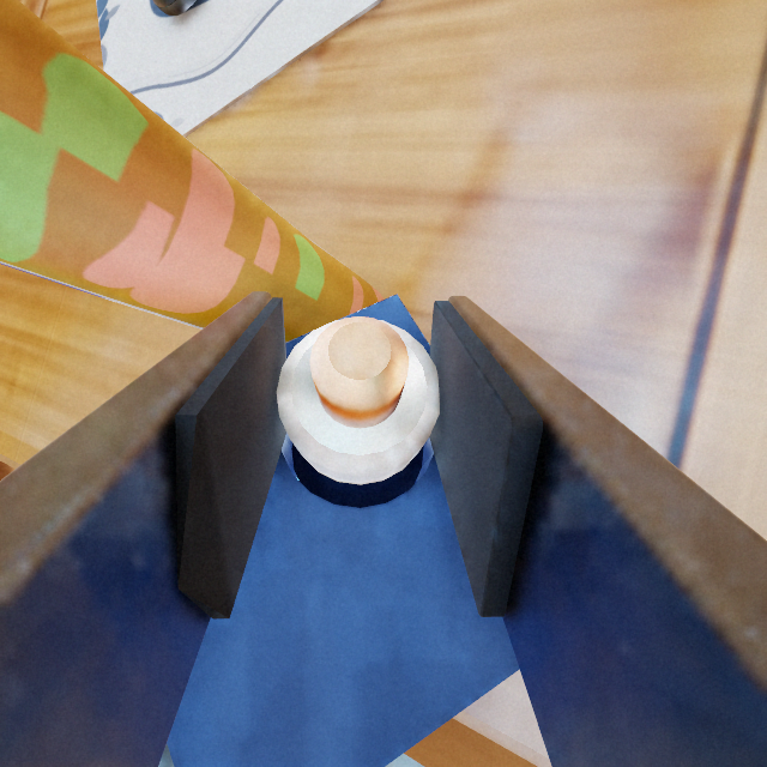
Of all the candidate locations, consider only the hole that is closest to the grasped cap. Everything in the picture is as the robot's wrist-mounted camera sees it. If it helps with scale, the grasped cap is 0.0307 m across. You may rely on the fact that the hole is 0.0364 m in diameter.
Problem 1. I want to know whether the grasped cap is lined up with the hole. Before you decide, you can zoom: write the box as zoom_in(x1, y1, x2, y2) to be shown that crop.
zoom_in(130, 260, 470, 600)
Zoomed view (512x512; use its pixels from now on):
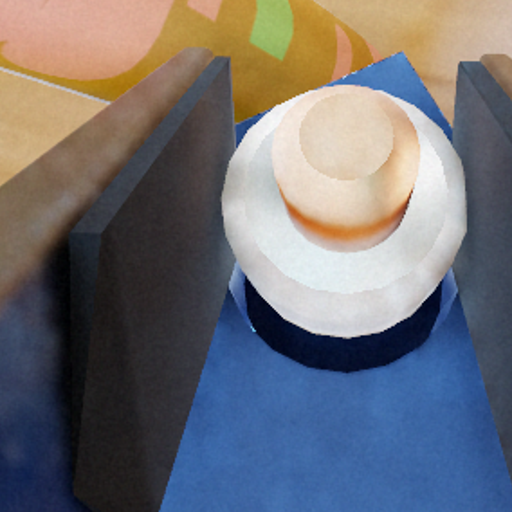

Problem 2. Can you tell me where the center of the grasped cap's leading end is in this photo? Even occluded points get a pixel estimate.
(346, 232)

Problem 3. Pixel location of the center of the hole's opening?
(346, 249)

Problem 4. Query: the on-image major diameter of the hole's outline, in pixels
236 px

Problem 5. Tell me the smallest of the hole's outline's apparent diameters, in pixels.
227 px

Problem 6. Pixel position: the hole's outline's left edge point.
(225, 244)

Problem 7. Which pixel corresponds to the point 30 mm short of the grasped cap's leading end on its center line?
(346, 158)

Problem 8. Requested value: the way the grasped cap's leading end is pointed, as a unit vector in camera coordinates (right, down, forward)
[-0.05, 0.33, 0.94]

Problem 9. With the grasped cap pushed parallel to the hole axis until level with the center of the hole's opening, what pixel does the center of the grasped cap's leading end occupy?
(346, 239)

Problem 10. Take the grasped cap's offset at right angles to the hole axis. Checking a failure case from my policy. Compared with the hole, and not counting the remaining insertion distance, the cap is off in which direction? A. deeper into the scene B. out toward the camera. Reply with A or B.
A

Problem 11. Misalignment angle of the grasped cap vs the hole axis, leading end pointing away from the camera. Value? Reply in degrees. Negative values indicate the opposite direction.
3

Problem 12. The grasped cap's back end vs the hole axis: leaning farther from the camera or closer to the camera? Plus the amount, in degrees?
Closer, 3°
